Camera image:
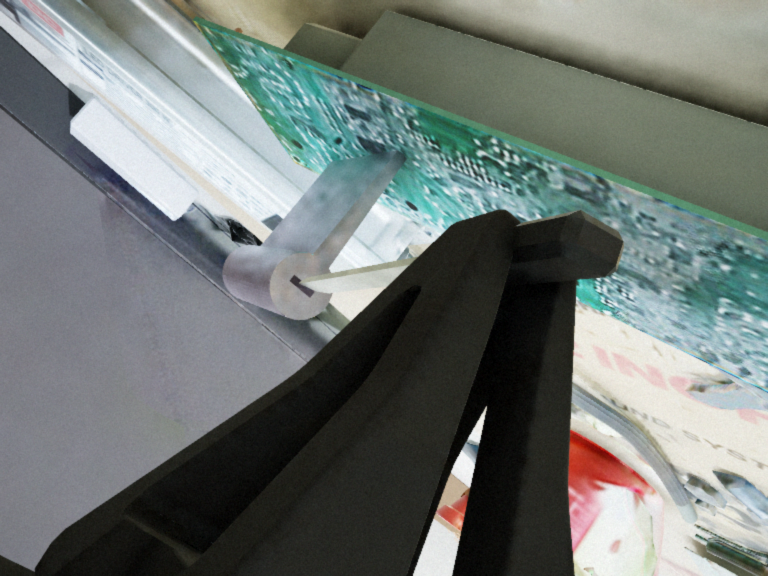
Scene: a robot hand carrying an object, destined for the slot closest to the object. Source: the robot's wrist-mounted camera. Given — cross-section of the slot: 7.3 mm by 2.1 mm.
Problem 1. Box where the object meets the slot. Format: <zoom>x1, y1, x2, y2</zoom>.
<zoom>280, 260, 380, 360</zoom>
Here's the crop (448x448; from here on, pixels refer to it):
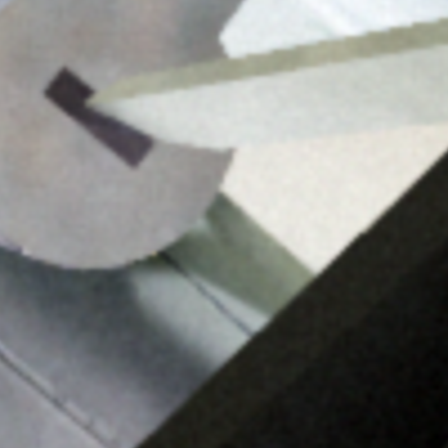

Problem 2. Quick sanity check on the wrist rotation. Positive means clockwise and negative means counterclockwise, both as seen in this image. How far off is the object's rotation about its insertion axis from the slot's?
-14°

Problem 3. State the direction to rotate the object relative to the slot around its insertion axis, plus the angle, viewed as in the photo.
clockwise, 14°

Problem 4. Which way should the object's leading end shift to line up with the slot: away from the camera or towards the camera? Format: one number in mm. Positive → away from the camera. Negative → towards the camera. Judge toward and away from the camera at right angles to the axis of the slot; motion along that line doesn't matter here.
-0.4

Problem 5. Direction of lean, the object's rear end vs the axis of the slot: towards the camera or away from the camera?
towards

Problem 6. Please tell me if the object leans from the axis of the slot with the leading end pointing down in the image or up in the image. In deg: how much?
7° down
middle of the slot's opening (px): (99, 118)
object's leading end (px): (126, 121)
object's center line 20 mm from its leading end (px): (247, 102)
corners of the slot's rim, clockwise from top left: (64, 65), (156, 142), (134, 170), (42, 93)
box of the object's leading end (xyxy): [82, 97, 170, 144]
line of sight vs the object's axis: 18°
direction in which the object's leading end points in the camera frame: [-0.40, 0.05, 0.91]
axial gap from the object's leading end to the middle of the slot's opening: 3.2 mm
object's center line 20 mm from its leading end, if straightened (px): (258, 154)
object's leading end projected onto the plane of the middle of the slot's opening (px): (107, 116)
